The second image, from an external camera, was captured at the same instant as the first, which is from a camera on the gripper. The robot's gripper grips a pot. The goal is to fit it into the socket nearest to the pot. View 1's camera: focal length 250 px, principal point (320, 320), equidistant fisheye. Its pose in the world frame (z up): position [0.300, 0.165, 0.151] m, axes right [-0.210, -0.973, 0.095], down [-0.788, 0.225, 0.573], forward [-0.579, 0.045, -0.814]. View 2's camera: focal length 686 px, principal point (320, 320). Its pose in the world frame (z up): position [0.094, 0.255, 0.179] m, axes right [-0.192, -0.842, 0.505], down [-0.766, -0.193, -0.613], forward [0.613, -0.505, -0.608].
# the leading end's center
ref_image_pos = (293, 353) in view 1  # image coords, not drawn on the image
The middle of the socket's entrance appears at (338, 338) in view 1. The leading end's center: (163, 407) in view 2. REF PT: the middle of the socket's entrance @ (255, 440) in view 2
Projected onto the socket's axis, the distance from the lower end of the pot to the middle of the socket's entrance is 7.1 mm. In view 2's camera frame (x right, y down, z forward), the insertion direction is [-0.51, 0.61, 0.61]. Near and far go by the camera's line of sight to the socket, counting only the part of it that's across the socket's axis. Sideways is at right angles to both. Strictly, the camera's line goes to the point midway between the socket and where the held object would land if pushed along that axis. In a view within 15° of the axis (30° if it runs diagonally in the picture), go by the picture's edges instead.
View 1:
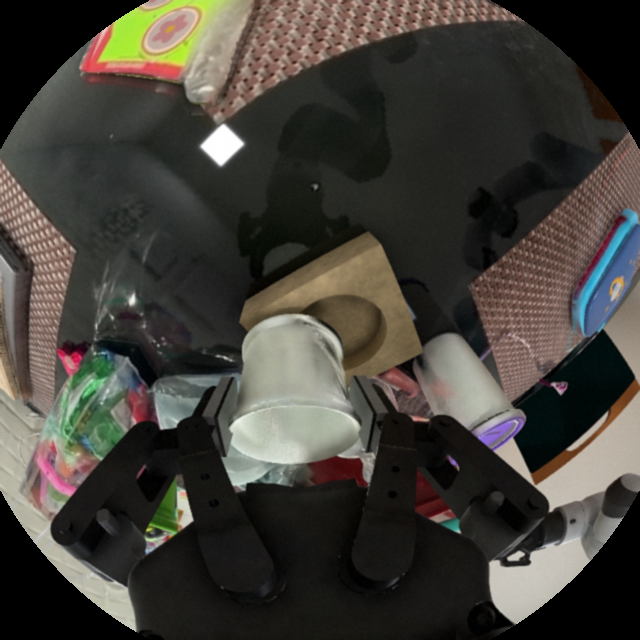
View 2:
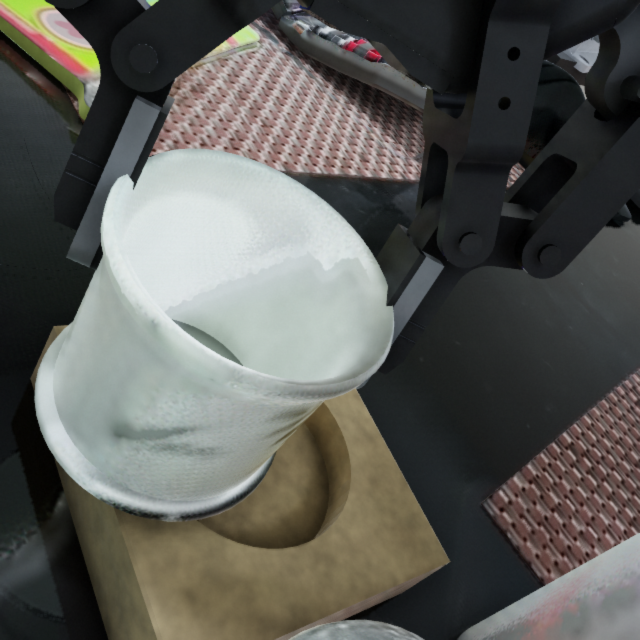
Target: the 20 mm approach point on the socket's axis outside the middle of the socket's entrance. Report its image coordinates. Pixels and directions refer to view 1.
(343, 359)

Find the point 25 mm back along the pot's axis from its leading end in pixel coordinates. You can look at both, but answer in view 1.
(293, 384)

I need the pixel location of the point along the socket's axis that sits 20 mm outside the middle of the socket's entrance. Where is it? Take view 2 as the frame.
(288, 403)

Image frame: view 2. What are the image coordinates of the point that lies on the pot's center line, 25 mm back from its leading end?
(199, 354)

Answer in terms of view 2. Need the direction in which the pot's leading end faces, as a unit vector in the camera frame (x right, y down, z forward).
[-0.50, 0.59, 0.63]

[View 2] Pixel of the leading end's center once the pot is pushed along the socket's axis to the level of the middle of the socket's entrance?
(153, 422)

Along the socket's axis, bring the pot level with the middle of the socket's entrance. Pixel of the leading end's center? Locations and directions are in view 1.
(292, 346)

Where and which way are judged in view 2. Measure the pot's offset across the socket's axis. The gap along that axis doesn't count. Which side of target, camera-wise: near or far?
Near.

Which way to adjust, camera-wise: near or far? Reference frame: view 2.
Far.

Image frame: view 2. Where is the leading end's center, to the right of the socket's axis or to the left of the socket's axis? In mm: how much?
26 mm left

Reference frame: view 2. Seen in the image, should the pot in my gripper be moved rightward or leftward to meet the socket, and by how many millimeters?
Rightward, 26 mm

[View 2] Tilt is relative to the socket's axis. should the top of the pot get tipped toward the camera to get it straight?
no

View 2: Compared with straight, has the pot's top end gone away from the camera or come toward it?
Toward
